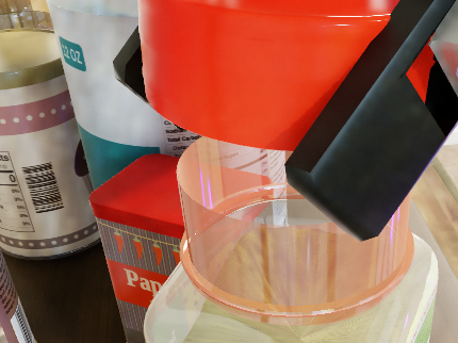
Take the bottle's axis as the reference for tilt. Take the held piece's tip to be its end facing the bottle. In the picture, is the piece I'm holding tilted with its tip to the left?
Yes
